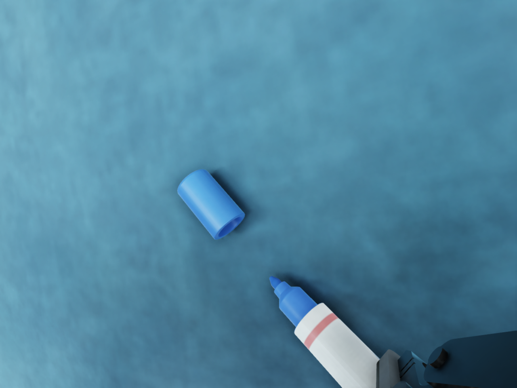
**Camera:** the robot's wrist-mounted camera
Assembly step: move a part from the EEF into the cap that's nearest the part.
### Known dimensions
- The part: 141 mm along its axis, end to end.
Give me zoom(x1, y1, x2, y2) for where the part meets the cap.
zoom(180, 210, 320, 350)
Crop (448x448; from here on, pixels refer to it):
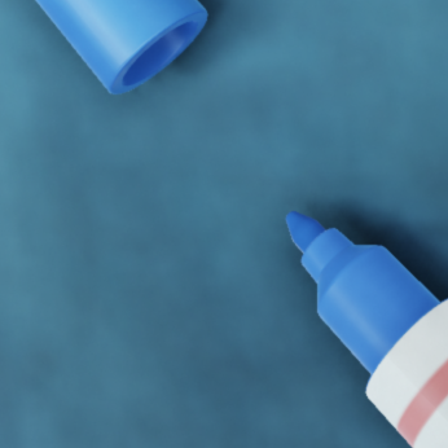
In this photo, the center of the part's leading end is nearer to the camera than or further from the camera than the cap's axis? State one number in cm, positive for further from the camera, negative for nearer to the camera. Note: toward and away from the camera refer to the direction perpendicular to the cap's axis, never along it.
0.44
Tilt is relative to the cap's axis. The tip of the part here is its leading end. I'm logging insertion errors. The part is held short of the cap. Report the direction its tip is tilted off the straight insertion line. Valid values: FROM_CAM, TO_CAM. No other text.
FROM_CAM
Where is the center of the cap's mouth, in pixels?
[160, 53]
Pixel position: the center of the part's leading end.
[289, 214]
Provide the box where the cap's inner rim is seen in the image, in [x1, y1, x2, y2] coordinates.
[123, 22, 196, 84]
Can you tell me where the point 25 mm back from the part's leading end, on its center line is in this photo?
[410, 342]
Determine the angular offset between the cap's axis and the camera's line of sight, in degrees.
76°
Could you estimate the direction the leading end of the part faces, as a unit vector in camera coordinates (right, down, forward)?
[-0.64, -0.56, 0.53]
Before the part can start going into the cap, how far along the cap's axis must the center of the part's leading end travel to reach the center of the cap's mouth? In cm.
3.01 cm
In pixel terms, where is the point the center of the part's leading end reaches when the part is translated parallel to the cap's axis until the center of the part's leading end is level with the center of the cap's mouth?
[161, 61]
